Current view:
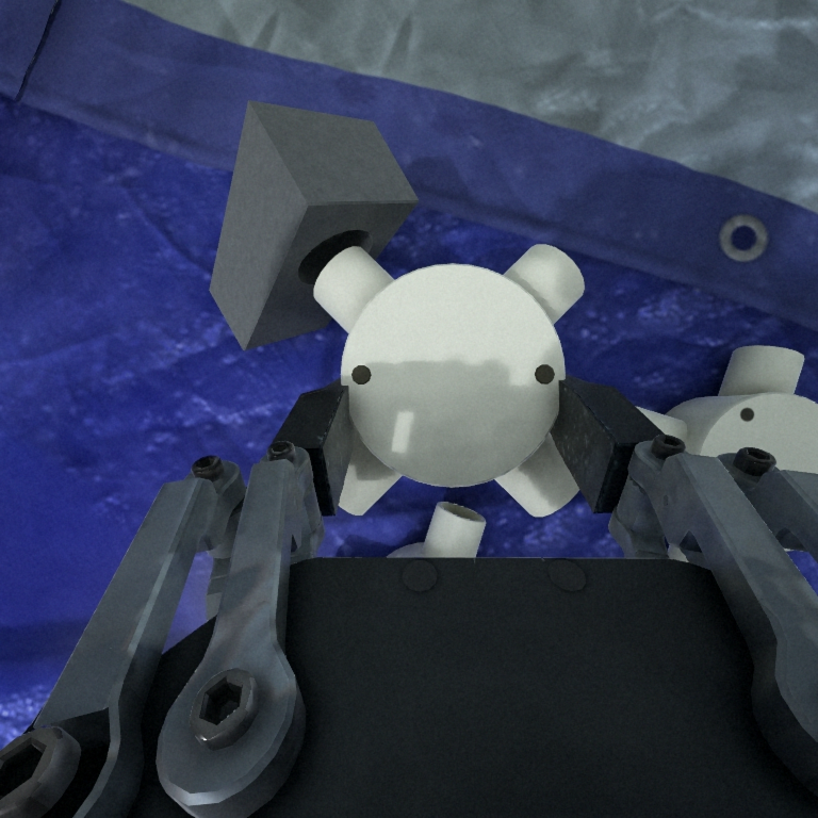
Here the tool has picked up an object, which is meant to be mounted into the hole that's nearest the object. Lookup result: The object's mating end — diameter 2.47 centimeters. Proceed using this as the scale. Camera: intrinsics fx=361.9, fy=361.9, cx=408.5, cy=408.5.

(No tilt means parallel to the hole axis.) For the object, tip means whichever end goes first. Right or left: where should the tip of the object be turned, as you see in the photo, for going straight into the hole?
right

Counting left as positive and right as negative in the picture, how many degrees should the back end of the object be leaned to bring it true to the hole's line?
15°

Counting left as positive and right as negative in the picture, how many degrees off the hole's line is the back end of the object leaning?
-15°

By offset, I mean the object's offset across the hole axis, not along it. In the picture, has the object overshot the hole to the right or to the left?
It has overshot to the left.
